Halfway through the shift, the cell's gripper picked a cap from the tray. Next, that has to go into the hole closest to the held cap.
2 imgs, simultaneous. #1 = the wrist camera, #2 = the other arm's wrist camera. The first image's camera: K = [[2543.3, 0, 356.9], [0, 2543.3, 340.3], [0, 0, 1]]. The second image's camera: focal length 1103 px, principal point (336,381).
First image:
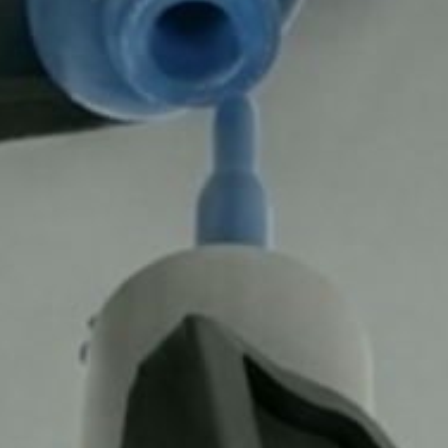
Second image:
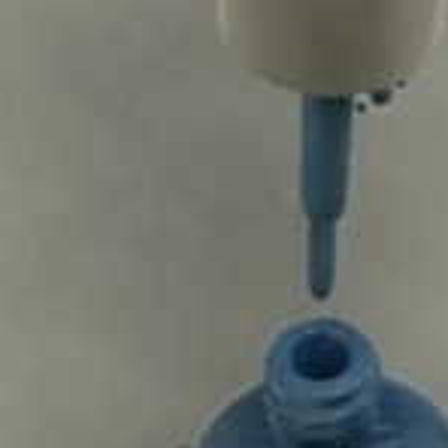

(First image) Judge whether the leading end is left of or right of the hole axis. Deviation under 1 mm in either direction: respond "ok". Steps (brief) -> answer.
Leading end at (236,99), hole at (194,41)
Gap along the axis ≈ 5.9 mm
Pushed straight in, it lands at (231,63)
Its miss has a component of 35.0 px right
Scale that way ≈ 14.04 px/mm
Offset = 35.0 / 14.04 = 2.5 mm
Answer: right

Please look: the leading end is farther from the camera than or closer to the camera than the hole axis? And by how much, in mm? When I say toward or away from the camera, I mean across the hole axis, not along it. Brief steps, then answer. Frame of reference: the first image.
The first image: leading end at (236,99), hole at (194,41)
The second image: leading end at (320,296), hole at (320,355)
Let g be the gap along the axis, d the offset away from the first image's camera, and s the offset to the right in the first image
s ≈ 2.5 mm
In the first image it looks 4.2 mm out along the axis: 0.42 g + 0.91 d - 0.01 s = 4.2
In the second image it looks 6.1 mm out along the axis: 0.6 g + 0.46 d + 0.65 s = 6.1
Solving: g = 6.0 mm, d = 1.9 mm
Answer: farther, 1.9 mm

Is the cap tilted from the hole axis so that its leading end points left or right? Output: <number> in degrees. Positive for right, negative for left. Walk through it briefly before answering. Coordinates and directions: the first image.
Leading end at (236,99)
20 mm back along its center line: (232,243)
If it were straight, that would be at (253,239)
The difference has a component of 21.1 px left
At about 15.91 px/mm, that's 21.1 / 15.91 = 1.3 mm
Its rear end leans asin(1.3 / 20) = 4° that way, so its leading end points right
Answer: 4

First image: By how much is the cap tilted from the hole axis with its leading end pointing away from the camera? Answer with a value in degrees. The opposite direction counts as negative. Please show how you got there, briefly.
If it were straight, the cap would be seen about 26° from end-on
It's seen about 27° from end-on
Its rear end leans 27 - 26 = 1° farther from the camera, so its leading end points closer to the camera
Answer: -1
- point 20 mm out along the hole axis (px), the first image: (206,172)
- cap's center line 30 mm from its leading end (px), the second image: (328,66)
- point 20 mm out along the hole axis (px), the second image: (315,221)
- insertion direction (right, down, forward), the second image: [0.01, 0.58, 0.81]
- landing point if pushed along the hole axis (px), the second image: (321,331)

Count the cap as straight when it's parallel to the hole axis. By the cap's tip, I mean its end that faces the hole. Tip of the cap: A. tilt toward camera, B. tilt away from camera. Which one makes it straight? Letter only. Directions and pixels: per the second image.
A

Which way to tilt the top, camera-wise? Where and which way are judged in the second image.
Away from the camera.
